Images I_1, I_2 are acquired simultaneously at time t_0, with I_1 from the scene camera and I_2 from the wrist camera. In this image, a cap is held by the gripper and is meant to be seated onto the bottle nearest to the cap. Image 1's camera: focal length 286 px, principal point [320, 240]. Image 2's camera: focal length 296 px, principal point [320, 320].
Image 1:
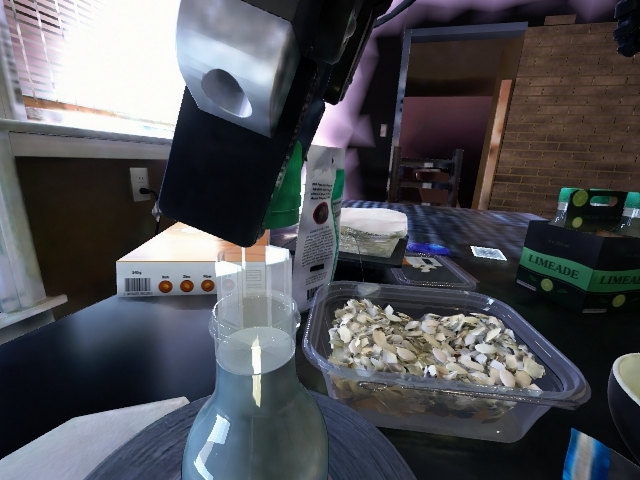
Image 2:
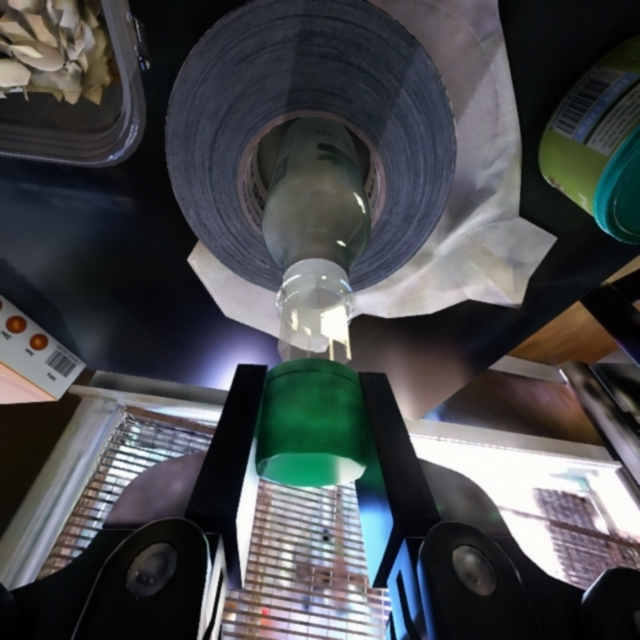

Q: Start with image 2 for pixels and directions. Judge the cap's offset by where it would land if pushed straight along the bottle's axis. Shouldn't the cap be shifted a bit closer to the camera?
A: Yes

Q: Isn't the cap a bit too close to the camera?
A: No

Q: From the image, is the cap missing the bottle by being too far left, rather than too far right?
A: Yes

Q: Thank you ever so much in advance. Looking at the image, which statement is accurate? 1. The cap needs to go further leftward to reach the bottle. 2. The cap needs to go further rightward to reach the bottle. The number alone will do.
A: 2
